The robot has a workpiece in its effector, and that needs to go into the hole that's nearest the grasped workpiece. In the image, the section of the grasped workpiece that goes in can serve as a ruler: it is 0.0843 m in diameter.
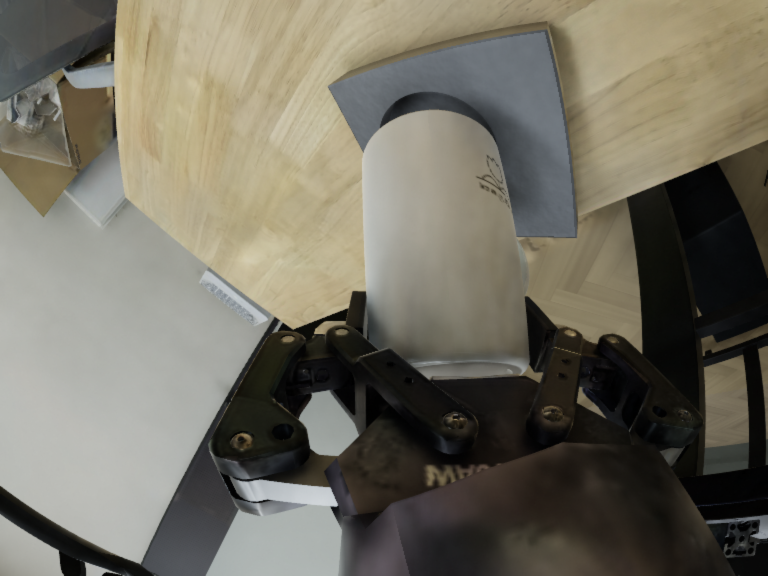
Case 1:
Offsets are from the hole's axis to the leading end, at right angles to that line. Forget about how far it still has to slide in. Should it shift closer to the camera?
No
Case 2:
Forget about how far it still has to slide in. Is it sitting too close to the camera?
Yes
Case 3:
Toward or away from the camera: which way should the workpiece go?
Away from the camera
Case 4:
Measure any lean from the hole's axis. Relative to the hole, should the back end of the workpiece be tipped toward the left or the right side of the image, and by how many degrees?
Toward the left side, 24 degrees
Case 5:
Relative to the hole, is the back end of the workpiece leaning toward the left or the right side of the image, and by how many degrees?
Toward the right side, 24 degrees
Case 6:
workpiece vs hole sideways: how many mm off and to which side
2.4 mm, right
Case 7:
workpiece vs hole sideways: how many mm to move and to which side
2.4 mm, left
